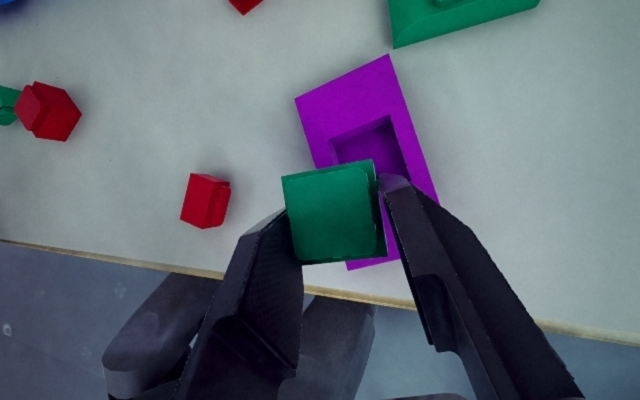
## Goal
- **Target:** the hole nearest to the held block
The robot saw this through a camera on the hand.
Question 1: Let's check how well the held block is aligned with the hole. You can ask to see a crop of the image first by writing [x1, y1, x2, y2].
[140, 40, 470, 370]
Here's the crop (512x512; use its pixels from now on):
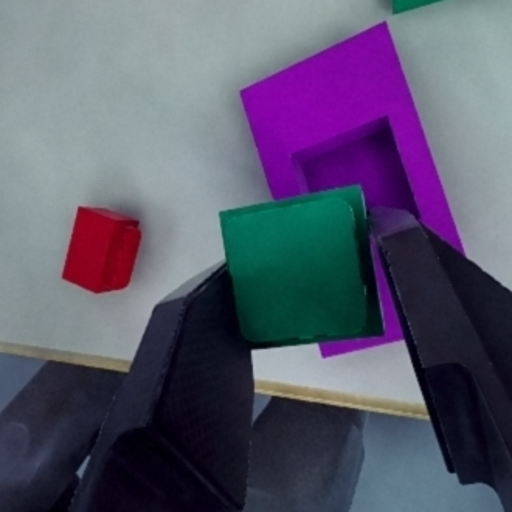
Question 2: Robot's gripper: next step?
Tilt the held block's back end 4.4° left, pivoting on its leading end. Roll it 8.5° counterclockwise, as seen from its back end. Move the held block 6.8 mm right and 23.0 mm up in the image. Then slide it straight in.
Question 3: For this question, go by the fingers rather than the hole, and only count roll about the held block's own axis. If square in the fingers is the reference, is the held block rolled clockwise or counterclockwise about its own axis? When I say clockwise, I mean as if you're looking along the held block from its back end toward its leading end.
clockwise
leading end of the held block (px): (311, 266)
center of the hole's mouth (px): (352, 184)
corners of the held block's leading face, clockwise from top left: (245, 216), (363, 194), (383, 319), (263, 333)
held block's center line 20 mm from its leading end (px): (296, 271)
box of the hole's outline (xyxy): [288, 114, 422, 250]
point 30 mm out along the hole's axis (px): (334, 170)
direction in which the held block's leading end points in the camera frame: [0.24, -0.01, 0.97]
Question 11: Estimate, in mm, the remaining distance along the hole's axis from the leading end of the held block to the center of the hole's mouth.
Unclear when looking along the axis: roughly 21 to 35 mm. A look from the side would help.
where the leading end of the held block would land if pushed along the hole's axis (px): (329, 260)
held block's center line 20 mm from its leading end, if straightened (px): (289, 273)
